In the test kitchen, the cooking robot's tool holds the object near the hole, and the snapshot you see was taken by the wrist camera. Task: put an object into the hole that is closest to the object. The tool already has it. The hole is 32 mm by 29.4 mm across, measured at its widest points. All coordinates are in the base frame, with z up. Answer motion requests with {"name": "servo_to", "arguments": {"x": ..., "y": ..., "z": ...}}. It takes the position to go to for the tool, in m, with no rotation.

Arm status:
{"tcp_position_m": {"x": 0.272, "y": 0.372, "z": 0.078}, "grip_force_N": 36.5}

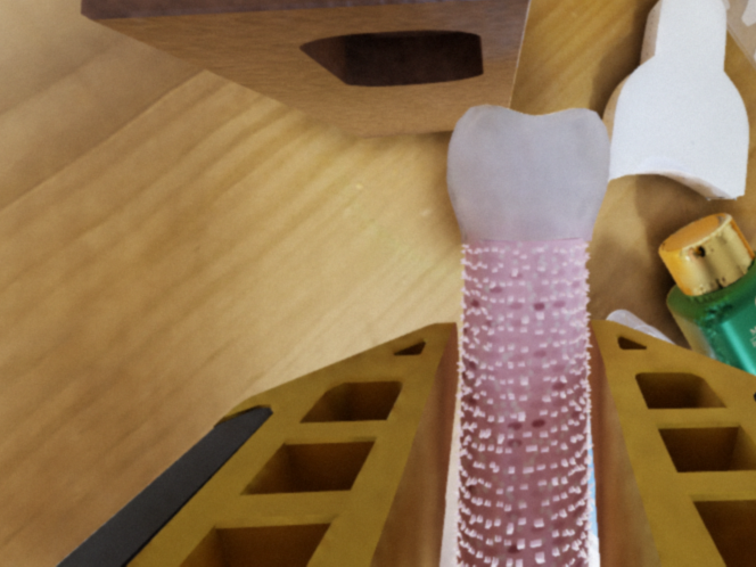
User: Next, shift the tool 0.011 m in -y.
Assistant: {"name": "servo_to", "arguments": {"x": 0.272, "y": 0.361, "z": 0.078}}
